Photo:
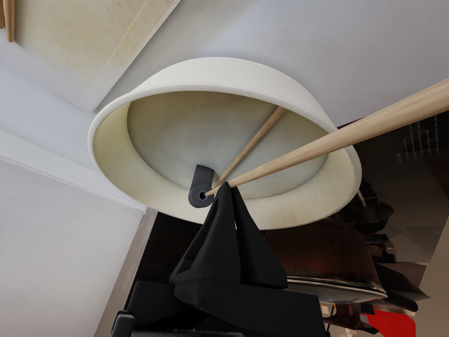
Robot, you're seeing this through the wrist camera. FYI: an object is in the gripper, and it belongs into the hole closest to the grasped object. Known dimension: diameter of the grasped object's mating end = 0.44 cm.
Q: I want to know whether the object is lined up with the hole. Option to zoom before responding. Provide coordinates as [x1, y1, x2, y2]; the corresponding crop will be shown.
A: [160, 160, 260, 260]
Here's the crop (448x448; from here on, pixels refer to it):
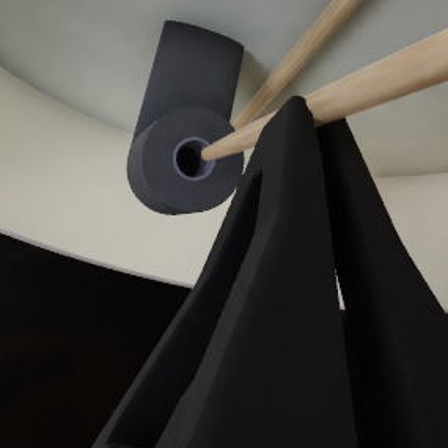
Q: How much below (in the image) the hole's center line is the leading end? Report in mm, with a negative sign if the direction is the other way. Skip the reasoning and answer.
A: 0.1
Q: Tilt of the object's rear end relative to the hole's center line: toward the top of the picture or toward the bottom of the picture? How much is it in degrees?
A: 2° up
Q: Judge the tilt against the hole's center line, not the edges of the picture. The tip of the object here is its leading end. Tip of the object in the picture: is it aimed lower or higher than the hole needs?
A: lower
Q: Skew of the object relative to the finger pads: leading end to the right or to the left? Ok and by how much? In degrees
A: 0°
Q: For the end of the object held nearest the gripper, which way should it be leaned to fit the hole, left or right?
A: left
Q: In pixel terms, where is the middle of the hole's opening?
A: [194, 158]
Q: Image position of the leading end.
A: [206, 154]
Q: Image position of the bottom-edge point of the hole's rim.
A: [193, 177]
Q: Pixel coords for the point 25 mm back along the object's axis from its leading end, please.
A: [238, 141]
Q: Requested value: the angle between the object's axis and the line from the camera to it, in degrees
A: 19
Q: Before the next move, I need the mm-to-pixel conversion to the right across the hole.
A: 3.5
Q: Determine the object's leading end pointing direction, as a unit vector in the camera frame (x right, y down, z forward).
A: [-0.40, 0.26, 0.88]
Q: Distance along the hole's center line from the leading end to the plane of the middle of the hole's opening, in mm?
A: Can't tell exactly from nearly end-on: about 7 to 30 mm. A side view would help.
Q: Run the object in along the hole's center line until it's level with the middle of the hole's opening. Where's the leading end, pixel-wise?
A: [195, 159]
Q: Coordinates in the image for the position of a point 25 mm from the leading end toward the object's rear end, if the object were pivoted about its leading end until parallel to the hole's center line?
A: [231, 144]
